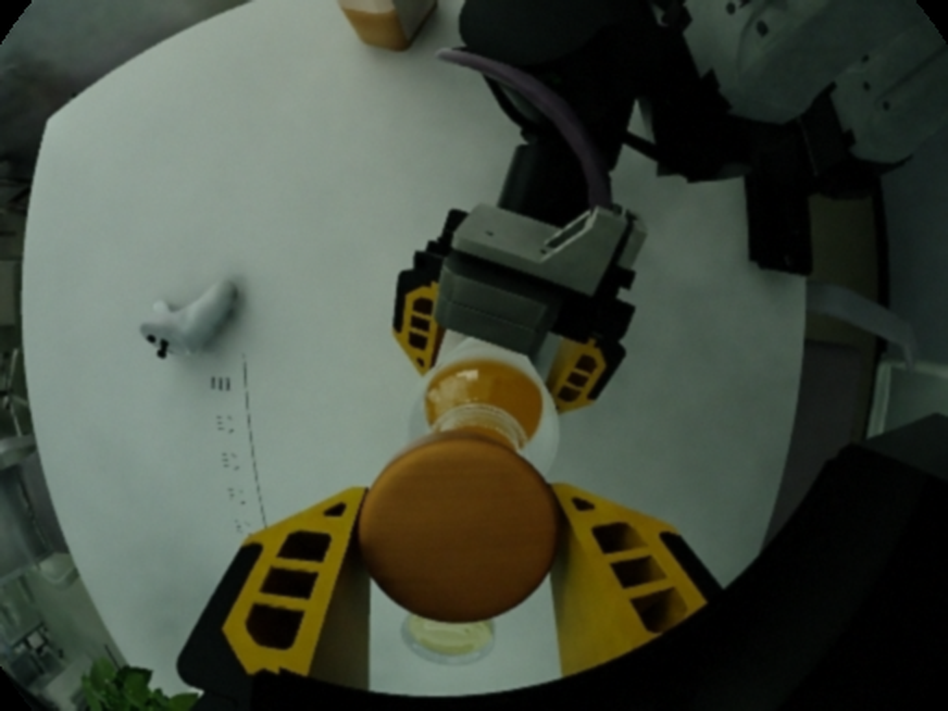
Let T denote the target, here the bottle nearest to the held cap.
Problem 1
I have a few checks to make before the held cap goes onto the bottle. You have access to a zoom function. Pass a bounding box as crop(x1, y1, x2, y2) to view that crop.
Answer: crop(310, 350, 580, 620)
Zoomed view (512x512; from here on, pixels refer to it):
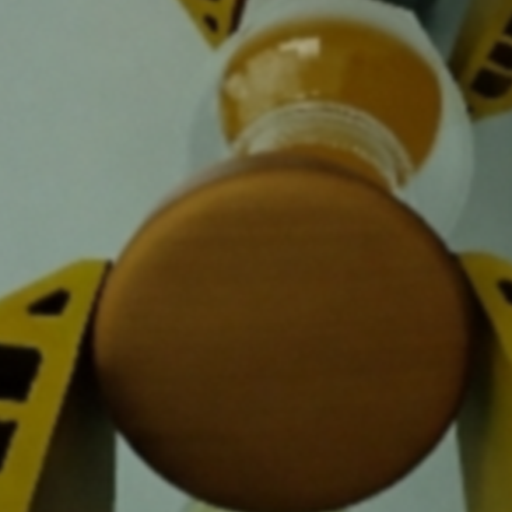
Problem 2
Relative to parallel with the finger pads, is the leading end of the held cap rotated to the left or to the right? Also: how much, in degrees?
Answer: left, 1 degree
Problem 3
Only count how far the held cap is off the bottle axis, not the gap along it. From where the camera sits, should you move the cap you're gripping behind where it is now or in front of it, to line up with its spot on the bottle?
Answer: In front
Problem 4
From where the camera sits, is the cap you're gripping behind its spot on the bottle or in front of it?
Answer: Behind
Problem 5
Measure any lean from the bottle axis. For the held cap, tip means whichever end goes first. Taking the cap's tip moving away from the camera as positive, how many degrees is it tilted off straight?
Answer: 14°
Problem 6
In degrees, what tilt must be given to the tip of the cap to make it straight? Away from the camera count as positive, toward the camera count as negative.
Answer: -14°
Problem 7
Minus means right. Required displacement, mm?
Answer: -3 mm
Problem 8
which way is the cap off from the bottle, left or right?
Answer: left
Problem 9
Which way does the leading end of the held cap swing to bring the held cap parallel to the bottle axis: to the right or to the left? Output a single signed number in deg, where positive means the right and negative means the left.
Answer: 7
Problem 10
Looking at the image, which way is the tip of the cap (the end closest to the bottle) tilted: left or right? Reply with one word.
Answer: left
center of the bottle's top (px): (311, 229)
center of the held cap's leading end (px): (277, 303)
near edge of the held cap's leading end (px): (301, 151)
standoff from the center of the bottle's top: 11 mm
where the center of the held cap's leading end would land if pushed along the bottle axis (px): (283, 273)
